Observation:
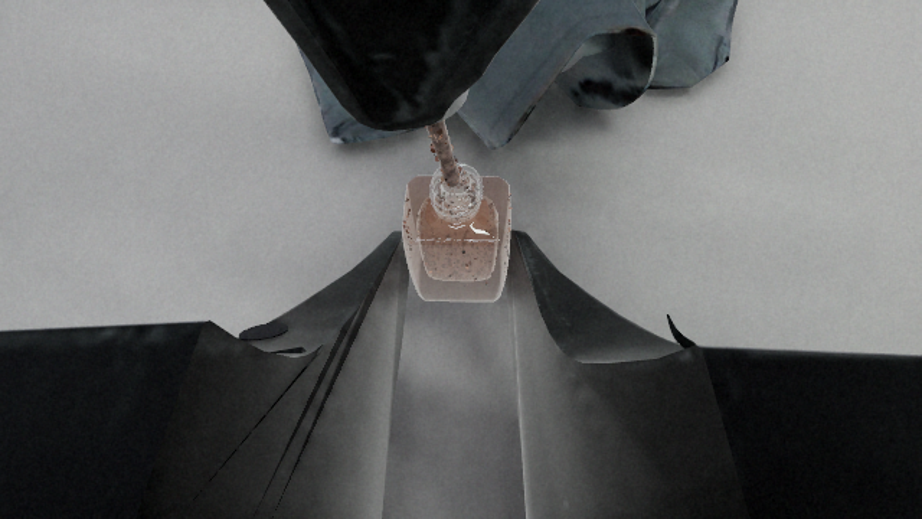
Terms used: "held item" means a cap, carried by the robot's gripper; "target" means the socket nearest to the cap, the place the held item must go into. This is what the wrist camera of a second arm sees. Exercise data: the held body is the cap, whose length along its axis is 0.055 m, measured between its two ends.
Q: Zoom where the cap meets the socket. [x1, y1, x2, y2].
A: [380, 90, 530, 240]
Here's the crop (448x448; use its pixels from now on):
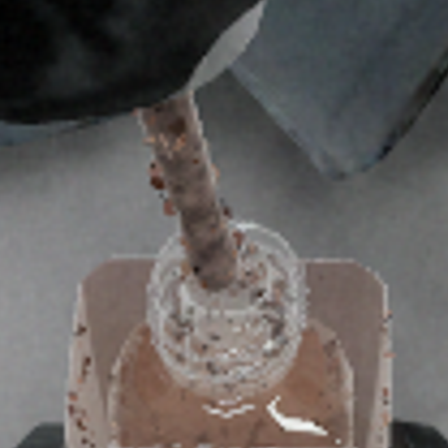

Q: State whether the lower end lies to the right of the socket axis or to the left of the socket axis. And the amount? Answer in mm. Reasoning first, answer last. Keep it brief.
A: Lower end at (215, 276), socket at (225, 273)
Gap along the axis ≈ 2.8 mm
Pushed straight in, it lands at (216, 299)
Its miss has a component of 10.4 px left
Scale that way ≈ 13.83 px/mm
Offset = 10.4 / 13.83 = 0.8 mm
So: left, 0.8 mm

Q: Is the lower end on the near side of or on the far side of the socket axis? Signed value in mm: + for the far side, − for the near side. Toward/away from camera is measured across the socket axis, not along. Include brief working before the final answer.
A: Lower end at (215, 276), socket at (225, 273)
Gap along the axis ≈ 2.8 mm
Pushed straight in, it lands at (216, 299)
Its miss has a component of 26.0 px to the near side
Scale that way ≈ 11.37 px/mm
Offset = 26.0 / 11.37 = 2.3 mm
So: -2.3
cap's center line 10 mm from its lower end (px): (185, 184)
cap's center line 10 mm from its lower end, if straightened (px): (212, 183)
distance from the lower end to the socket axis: 2.4 mm
